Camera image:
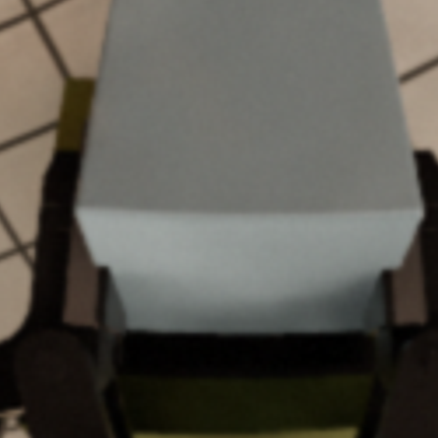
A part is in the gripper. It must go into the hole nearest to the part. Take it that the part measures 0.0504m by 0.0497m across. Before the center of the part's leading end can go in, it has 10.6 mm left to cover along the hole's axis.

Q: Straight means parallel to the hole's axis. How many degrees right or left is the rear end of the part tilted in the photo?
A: 4° left.
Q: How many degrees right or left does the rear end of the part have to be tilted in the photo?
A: 4° right.
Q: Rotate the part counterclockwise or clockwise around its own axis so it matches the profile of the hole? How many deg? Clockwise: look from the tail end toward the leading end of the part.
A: Counterclockwise, 2°
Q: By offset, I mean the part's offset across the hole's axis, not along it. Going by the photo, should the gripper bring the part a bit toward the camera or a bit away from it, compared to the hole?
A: A bit toward the camera, 3 mm.
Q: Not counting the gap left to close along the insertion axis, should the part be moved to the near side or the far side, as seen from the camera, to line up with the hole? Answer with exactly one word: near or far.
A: near
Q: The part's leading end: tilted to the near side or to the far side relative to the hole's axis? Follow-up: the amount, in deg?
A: Far side, 2°
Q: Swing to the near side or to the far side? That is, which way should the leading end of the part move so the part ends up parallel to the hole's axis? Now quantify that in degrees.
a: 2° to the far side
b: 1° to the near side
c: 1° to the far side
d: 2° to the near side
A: d
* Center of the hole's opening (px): x=238, y=261
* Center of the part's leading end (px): x=244, y=227
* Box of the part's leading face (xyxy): [118, 130, 372, 333]
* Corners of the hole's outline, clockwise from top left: x=129, y=164, x=337, y=166, x=365, y=363, x=117, y=366
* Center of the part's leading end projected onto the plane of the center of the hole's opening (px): x=240, y=248
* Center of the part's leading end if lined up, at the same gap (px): x=243, y=241
